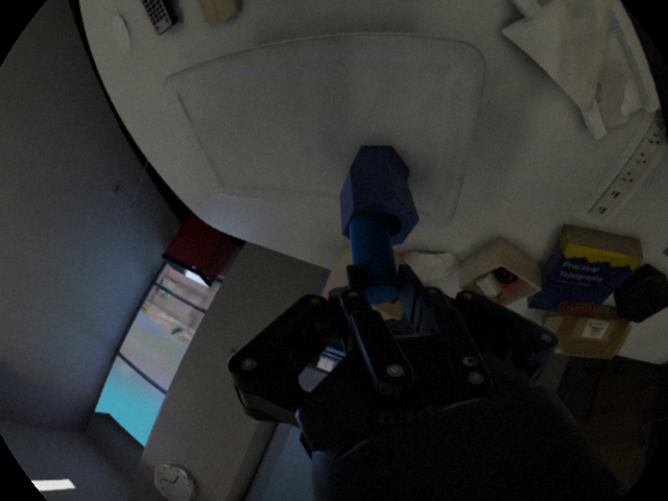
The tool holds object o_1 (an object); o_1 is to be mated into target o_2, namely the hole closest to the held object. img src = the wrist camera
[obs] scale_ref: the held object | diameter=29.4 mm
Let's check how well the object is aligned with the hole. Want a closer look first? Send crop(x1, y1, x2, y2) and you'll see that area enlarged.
crop(290, 190, 440, 340)
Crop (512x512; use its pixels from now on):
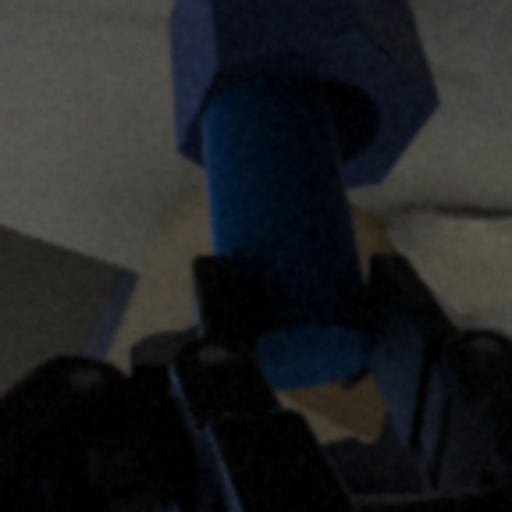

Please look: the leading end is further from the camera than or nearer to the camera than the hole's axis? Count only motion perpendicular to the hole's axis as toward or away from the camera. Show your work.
Leading end at [266, 120], hole at [308, 129]
Gap along the axis ≈ 1.8 mm
Pushed straight in, it lands at [265, 114]
Its miss has a component of 21.9 px nearer to the camera
Scale that way ≈ 2.79 px/mm
Offset = 21.9 / 2.79 = 7.8 mm
Answer: Nearer

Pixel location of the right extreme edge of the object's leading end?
[330, 109]

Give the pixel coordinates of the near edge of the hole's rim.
[301, 80]

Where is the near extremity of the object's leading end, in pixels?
[257, 77]

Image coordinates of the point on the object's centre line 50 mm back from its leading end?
[294, 318]

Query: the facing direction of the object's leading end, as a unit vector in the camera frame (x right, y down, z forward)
[-0.04, -0.82, 0.56]

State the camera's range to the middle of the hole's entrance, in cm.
20.9 cm

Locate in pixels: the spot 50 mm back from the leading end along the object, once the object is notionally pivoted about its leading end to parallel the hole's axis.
[292, 317]
